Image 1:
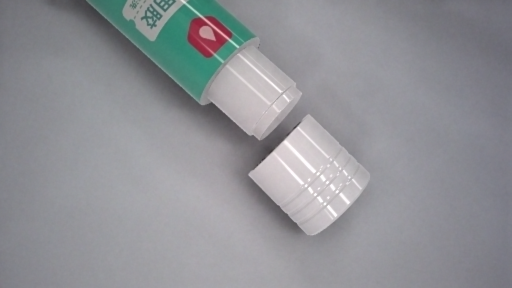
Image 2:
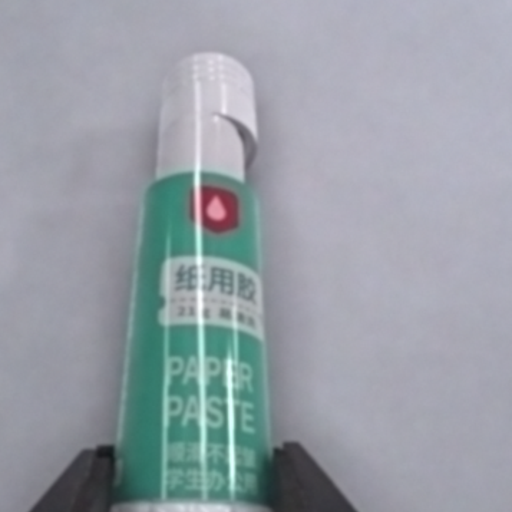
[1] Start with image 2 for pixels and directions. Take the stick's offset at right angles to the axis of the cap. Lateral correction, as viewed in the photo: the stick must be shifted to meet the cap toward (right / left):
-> Right
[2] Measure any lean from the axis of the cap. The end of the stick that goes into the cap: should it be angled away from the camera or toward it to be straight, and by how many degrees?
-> Away from the camera, 6°
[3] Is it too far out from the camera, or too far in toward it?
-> Too far in toward the camera, 9.0 mm.
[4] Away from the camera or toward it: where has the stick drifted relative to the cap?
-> Toward it
